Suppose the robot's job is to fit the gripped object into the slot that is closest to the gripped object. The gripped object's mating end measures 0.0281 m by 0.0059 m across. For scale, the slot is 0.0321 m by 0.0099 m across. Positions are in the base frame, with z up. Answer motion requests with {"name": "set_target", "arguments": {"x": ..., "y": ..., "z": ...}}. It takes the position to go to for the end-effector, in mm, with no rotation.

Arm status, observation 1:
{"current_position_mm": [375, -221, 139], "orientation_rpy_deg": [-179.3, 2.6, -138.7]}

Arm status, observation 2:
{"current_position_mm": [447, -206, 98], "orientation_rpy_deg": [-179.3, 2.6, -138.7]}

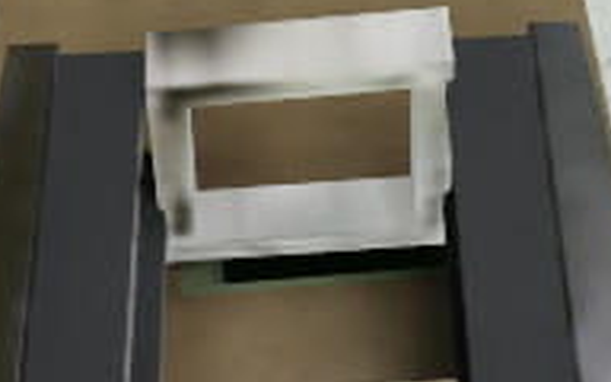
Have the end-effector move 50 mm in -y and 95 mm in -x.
{"name": "set_target", "arguments": {"x": 352, "y": -256, "z": 98}}
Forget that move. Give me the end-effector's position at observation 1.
[375, -221, 139]
